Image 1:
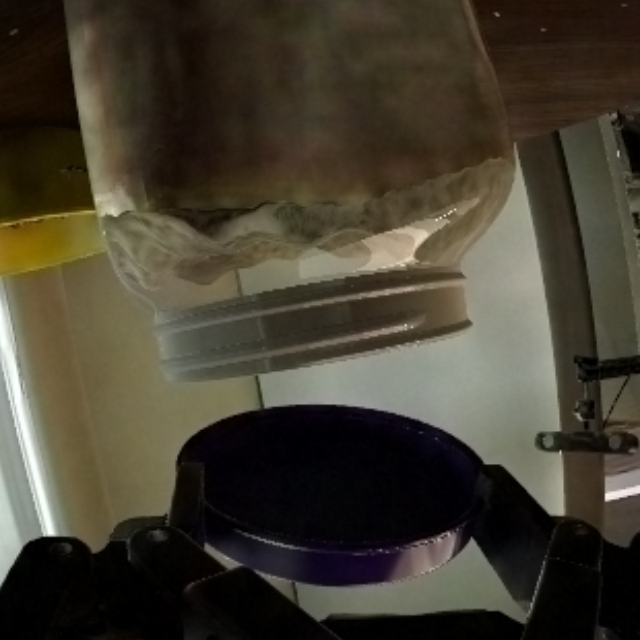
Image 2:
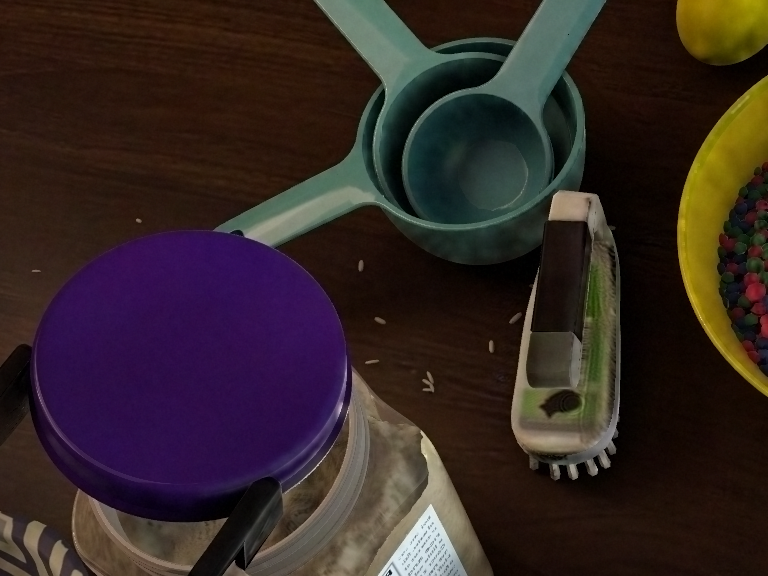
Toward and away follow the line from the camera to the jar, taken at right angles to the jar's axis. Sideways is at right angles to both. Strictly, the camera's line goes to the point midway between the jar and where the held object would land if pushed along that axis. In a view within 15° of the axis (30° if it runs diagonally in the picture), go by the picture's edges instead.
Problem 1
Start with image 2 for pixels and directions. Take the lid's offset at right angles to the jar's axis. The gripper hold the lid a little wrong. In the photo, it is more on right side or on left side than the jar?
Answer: Right side
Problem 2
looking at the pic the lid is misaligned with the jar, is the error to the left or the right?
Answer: to the right
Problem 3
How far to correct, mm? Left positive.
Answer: 3.4 mm
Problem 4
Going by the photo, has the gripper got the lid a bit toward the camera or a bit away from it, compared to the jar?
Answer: A bit away from the camera, 2.5 mm.
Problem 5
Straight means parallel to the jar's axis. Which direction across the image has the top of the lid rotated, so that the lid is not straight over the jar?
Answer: Right
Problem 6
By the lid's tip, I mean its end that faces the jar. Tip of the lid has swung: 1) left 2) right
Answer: 1
